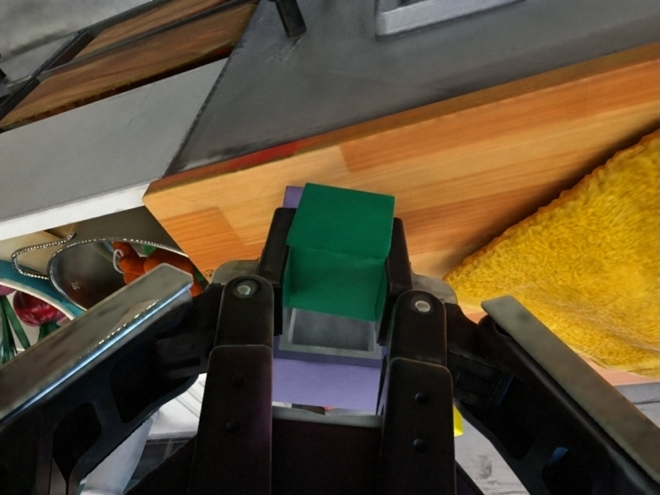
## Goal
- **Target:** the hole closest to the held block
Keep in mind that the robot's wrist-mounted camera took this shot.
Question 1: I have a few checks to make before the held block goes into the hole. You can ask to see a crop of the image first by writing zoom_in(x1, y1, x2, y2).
zoom_in(230, 190, 440, 400)
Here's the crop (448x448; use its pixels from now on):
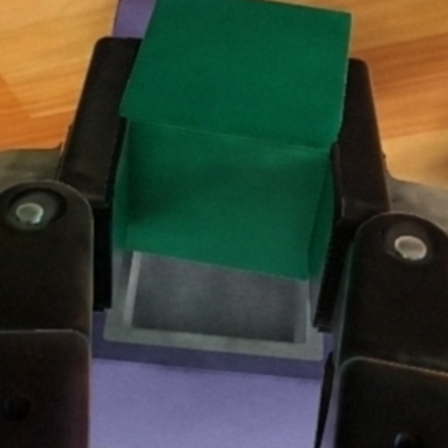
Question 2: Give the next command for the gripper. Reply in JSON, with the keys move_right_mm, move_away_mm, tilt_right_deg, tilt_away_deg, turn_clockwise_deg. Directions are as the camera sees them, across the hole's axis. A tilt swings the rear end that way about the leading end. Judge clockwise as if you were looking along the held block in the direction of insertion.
{"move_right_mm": 0.0, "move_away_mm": -1.8, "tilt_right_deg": 0, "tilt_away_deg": -1, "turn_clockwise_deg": -6}
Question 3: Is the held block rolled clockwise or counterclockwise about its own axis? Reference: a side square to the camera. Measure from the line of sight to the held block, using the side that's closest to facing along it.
Clockwise
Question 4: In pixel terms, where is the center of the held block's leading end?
(227, 194)
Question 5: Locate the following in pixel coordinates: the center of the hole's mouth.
(220, 259)
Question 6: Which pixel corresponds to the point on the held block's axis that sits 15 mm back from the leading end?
(234, 129)
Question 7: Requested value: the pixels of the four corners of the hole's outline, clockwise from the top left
(144, 184), (307, 200), (306, 344), (121, 326)
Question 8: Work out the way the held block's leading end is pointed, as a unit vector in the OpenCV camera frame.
[-0.06, 0.70, 0.72]
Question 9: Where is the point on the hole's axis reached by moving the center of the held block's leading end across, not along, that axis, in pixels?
(226, 202)
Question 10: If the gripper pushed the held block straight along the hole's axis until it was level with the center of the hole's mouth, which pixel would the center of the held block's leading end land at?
(221, 251)
